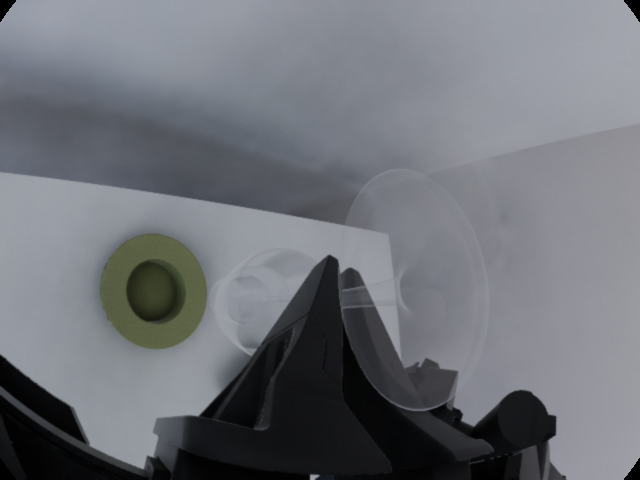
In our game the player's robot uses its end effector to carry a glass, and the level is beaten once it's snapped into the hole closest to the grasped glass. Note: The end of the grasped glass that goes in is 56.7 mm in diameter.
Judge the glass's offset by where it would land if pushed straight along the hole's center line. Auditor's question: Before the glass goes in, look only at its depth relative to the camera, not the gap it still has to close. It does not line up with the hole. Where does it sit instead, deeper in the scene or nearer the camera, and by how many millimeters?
Deeper in the scene, 31.0 mm

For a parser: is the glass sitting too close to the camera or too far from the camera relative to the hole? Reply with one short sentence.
It is too far from the camera.

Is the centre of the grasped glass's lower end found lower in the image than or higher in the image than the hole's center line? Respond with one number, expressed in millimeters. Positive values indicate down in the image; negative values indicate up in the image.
11.3

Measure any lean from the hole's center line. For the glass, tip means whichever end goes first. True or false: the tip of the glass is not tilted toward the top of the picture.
True

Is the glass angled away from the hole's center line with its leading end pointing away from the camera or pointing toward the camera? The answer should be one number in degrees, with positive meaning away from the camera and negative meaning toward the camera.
19

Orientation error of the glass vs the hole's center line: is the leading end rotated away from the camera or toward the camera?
away
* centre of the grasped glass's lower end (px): (255, 307)
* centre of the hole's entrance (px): (156, 291)
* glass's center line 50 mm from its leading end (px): (287, 304)
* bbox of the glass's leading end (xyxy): [213, 266, 293, 349]
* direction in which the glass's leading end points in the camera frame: [-0.51, 0.25, 0.82]
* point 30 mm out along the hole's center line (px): (165, 291)
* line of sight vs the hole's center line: 15°

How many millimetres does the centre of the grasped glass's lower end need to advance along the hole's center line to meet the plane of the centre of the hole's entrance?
Hard to tell when looking along the axis: roughly 110 to 138 mm. A look from the side would settle it.
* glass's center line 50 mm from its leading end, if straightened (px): (314, 308)
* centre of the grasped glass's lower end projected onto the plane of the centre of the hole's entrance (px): (185, 304)
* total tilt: 19°
